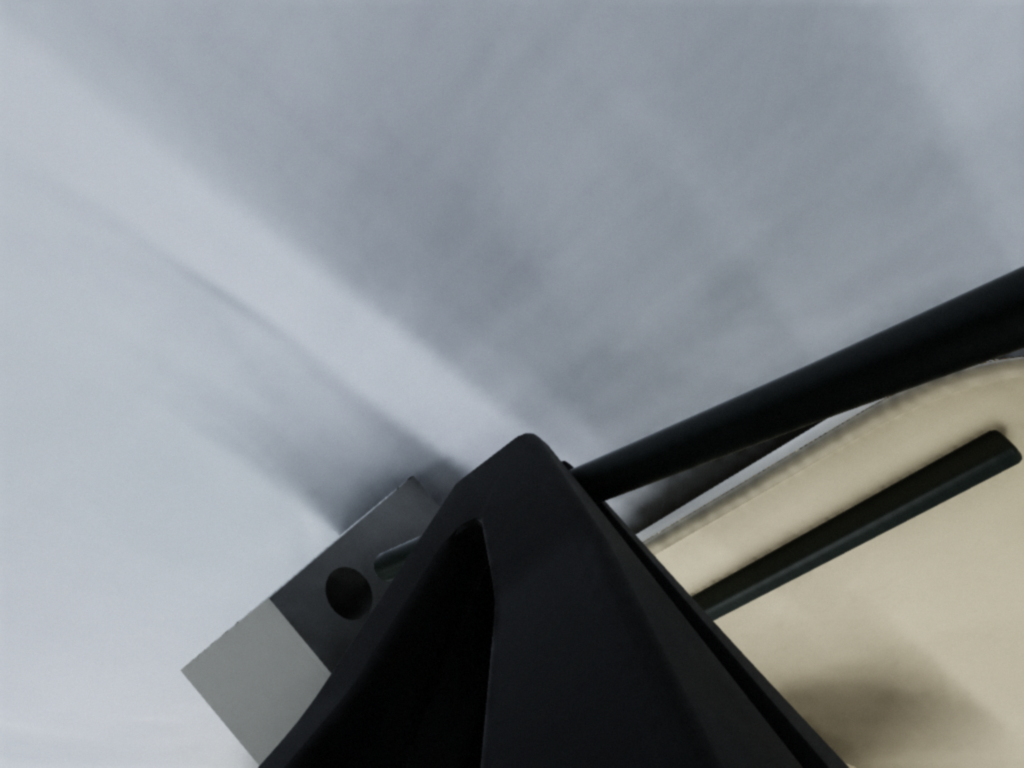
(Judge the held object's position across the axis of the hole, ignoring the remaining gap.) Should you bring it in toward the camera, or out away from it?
In toward the camera
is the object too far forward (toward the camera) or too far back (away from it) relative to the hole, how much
too far back, 3.6 mm
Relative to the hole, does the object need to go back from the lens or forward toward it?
Forward toward the lens, 3.6 mm.
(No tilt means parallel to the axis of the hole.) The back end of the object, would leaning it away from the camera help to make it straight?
Yes
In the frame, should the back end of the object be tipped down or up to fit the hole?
up
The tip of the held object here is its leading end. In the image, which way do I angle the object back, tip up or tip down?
Tip down
